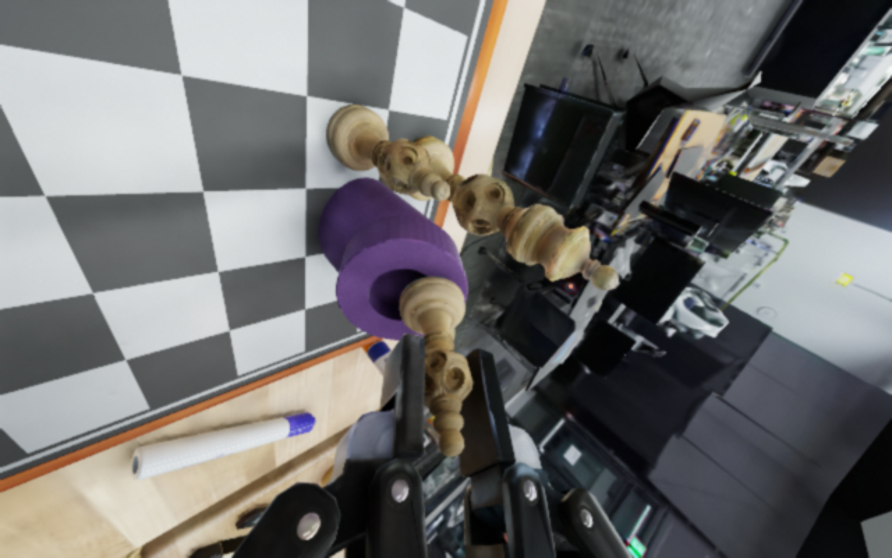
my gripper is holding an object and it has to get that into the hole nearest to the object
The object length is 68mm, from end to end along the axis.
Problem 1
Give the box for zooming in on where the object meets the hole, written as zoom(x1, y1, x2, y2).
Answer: zoom(260, 210, 550, 500)
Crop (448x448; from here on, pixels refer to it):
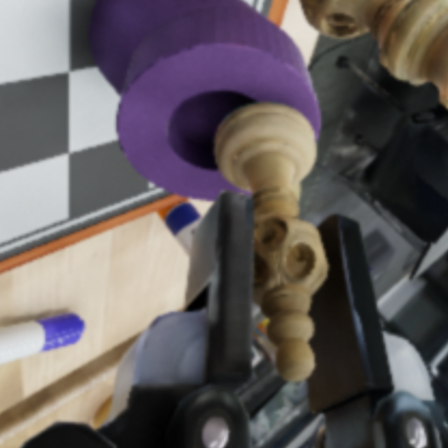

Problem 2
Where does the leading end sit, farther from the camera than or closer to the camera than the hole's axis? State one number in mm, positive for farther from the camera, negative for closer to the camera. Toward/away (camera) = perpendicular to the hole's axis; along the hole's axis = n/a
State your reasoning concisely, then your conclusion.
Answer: Leading end at [264, 138], hole at [221, 133]
Gap along the axis ≈ 1.6 mm
Pushed straight in, it lands at [264, 134]
Its miss has a component of 4.8 px farther from the camera
Scale that way ≈ 2.57 px/mm
Offset = 4.8 / 2.57 = 1.9 mm
Answer: 1.9

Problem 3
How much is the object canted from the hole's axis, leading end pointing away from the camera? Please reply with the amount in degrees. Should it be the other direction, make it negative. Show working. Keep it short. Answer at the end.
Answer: If it were straight, the object would be seen about 41° from end-on
It's seen about 40° from end-on
Its tail end leans 41 - 40 = 1° closer to the camera, so its leading end points farther from the camera
Answer: 1

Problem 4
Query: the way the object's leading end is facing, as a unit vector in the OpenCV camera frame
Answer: [-0.11, -0.58, 0.81]

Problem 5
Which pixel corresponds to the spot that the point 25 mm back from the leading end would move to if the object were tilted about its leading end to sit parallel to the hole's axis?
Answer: [272, 202]

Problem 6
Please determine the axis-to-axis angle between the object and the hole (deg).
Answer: 1

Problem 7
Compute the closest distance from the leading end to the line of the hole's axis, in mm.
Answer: 12.8
